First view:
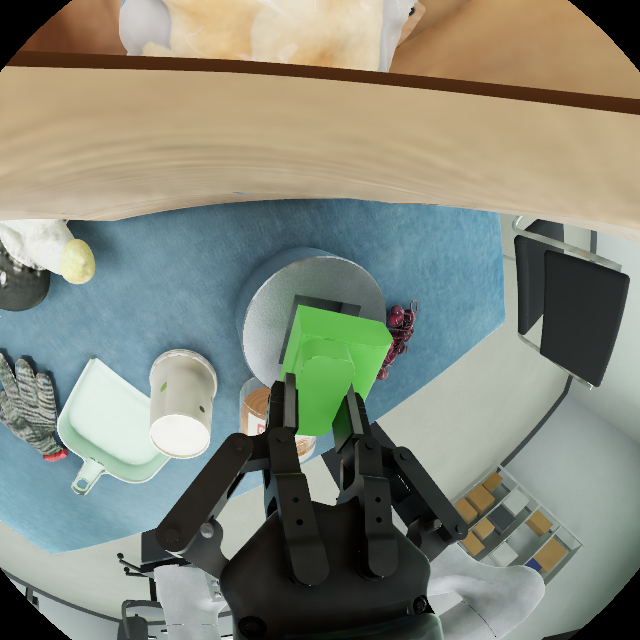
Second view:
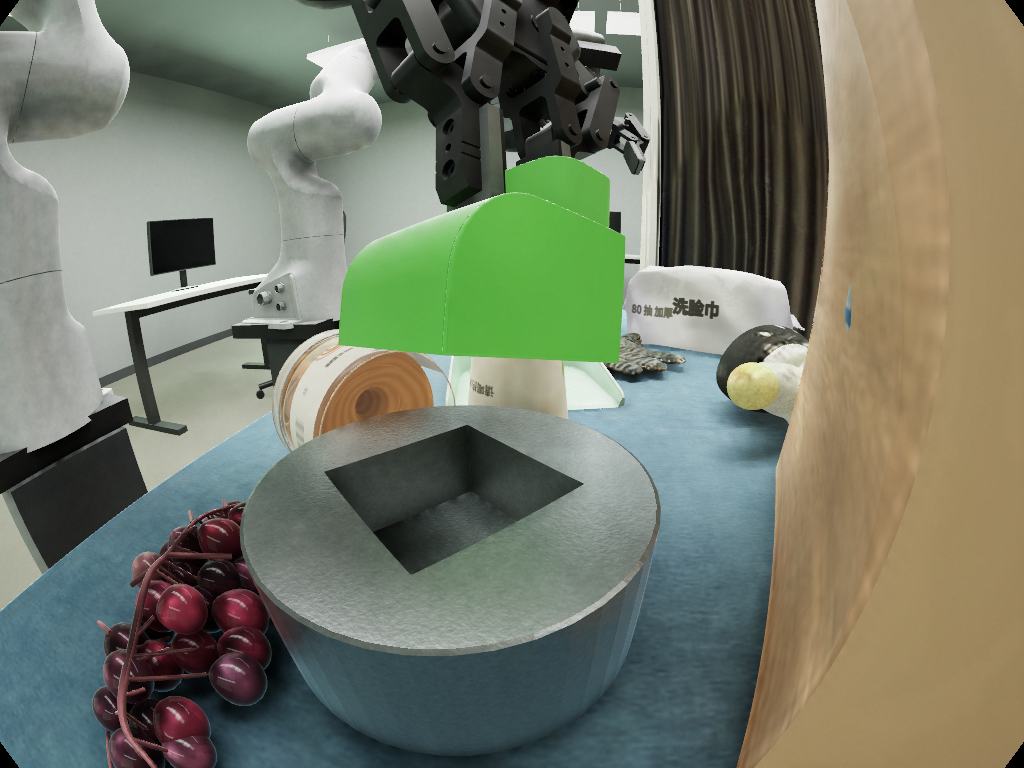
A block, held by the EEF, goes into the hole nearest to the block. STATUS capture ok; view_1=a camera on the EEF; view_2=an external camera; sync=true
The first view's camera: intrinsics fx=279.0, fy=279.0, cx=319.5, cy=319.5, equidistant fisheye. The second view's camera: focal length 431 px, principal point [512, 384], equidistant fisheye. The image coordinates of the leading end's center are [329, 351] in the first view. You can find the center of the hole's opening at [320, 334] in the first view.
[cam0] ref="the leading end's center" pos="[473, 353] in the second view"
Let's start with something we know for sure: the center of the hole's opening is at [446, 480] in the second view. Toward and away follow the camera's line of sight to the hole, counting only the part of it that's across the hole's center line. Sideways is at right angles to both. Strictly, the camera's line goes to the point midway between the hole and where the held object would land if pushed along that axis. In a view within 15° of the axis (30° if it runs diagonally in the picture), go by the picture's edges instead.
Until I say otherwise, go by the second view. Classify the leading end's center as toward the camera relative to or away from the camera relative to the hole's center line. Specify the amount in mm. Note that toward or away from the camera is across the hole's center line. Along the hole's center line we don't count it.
away, 2.4 mm

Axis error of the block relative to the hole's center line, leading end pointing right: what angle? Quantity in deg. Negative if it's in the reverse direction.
-6

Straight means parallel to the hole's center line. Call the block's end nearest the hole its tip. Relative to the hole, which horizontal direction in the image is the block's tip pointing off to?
Left

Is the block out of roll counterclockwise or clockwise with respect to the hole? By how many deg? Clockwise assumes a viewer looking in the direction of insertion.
counterclockwise, 1°

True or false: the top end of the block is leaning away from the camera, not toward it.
True

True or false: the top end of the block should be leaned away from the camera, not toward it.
False
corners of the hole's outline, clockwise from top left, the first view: [295, 294], [361, 305], [341, 367], [278, 364]
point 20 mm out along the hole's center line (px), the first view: [329, 344]
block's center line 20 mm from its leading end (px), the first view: [334, 367]
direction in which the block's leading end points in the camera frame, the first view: [-0.12, -0.44, 0.89]
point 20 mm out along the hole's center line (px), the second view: [441, 424]
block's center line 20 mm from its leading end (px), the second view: [477, 285]
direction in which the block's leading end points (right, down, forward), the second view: [-0.07, 0.99, 0.09]
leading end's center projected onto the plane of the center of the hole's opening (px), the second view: [478, 474]
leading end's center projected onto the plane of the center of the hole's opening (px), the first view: [310, 329]

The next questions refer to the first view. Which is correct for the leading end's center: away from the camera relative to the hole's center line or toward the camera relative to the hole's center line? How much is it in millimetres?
toward, 10.4 mm
